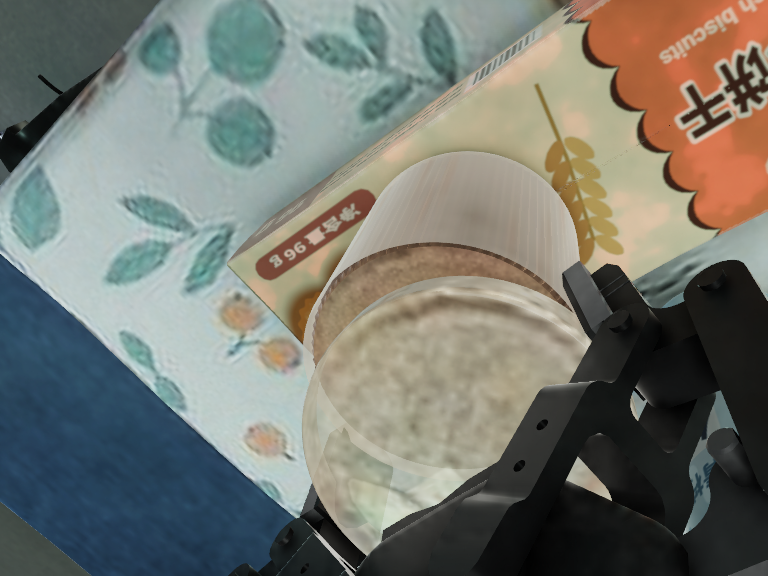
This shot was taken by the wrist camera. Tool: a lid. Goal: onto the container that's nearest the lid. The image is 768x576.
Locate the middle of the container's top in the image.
(443, 368)

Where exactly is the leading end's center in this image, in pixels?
(468, 431)

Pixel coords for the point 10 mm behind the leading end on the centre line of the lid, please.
(462, 450)

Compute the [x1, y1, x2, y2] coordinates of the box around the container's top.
[312, 244, 584, 470]

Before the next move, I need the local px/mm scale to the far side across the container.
3.0

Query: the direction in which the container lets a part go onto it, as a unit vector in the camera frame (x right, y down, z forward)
[0.20, -0.48, 0.85]

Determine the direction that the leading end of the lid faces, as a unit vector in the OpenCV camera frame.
[0.25, -0.26, 0.93]

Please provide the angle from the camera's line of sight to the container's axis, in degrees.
37°

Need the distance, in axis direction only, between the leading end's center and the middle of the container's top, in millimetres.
16.6 mm

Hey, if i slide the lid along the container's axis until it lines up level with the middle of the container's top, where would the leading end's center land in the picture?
(474, 391)

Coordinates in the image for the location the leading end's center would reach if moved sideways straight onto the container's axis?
(434, 407)

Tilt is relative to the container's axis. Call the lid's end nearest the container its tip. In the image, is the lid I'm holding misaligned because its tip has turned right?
Yes

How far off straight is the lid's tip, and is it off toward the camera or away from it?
13°, away from the camera

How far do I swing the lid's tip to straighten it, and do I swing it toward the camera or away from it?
13°, toward the camera

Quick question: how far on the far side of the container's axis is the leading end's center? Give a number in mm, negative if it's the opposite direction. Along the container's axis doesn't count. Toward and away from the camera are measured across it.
5.6

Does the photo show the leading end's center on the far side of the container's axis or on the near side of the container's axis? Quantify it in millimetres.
Far side, 5.6 mm

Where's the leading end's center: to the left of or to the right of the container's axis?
Right

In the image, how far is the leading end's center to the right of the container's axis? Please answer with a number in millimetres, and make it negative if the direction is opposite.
9.4
